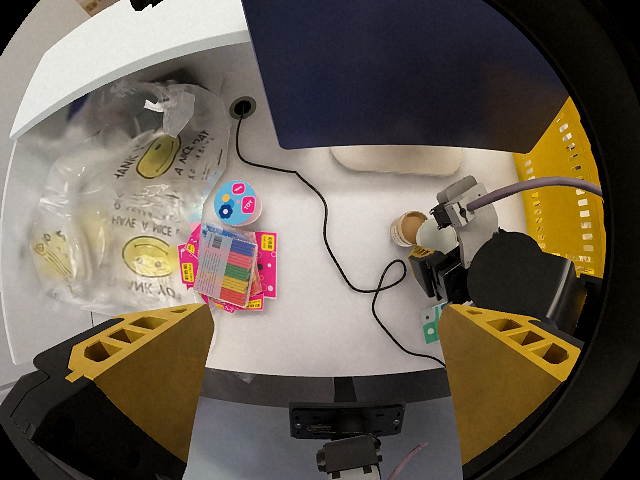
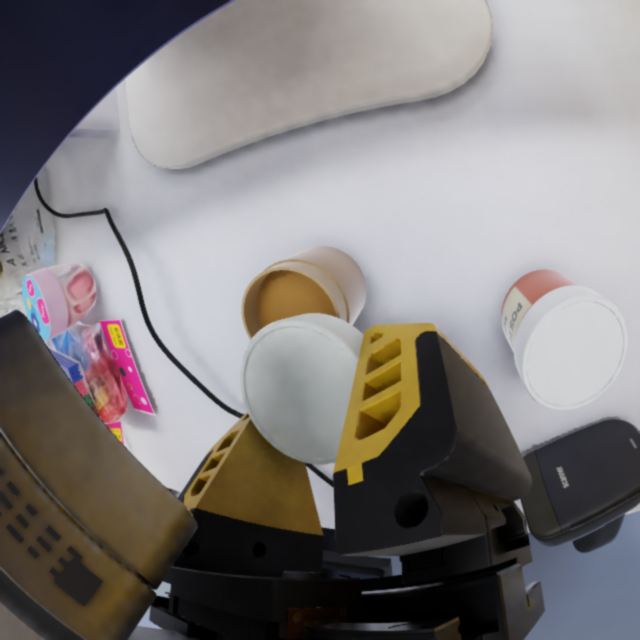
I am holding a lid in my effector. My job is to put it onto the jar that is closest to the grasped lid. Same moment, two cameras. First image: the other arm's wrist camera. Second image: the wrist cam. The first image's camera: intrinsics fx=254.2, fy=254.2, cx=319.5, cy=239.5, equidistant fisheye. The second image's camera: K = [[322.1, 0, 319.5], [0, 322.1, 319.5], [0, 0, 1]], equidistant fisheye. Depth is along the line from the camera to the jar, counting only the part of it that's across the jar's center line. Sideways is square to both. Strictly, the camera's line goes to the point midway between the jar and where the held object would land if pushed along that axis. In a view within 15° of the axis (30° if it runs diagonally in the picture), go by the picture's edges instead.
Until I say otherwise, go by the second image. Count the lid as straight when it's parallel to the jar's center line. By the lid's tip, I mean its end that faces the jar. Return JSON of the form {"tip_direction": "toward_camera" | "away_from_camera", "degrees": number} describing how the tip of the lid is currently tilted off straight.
{"tip_direction": "away_from_camera", "degrees": 3}
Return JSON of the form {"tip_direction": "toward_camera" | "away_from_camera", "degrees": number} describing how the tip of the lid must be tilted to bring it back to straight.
{"tip_direction": "toward_camera", "degrees": 3}
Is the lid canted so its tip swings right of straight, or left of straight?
Right
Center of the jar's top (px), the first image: (416,227)
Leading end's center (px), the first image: (435,239)
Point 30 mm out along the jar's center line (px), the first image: (423,225)
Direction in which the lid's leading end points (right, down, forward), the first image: [0.14, 0.27, 0.95]
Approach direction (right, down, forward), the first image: [0.02, 0.05, 1.00]
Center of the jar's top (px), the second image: (287,320)
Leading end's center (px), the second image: (319,384)
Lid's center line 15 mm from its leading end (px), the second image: (298,397)
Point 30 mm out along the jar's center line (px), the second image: (255,349)
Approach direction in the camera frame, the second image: [0.31, -0.35, 0.88]
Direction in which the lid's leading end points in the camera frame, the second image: [0.46, -0.15, 0.88]
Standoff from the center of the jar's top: 23 mm
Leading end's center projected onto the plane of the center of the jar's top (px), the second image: (336,356)
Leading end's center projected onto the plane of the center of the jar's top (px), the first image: (428,240)
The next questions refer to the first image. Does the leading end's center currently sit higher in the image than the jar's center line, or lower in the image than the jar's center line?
Lower
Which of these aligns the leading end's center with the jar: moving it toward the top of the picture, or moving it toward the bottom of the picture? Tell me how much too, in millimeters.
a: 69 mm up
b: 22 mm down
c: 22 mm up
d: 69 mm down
c
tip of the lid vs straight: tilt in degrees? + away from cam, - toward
+5°
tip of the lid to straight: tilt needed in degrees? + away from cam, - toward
-5°
